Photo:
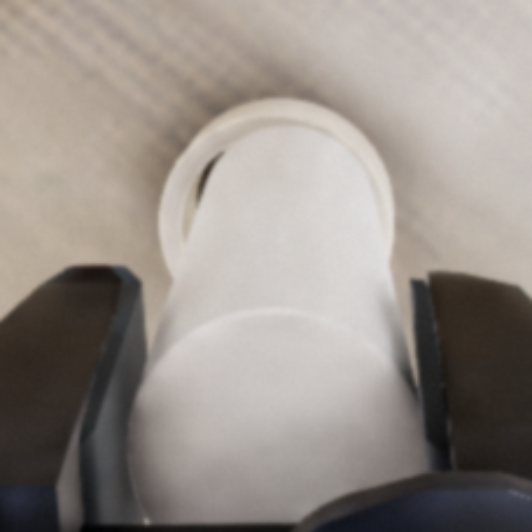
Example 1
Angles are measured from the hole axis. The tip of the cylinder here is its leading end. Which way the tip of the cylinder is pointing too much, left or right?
It points too much to the left.
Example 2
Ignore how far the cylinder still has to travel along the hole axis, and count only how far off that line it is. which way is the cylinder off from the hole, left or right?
right
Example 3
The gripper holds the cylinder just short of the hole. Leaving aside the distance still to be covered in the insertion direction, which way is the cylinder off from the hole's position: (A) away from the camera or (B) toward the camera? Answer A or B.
B
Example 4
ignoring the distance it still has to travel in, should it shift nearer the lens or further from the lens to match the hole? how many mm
further from the lens, 5.2 mm
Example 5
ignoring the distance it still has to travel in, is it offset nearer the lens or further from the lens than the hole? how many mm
nearer the lens, 5.2 mm
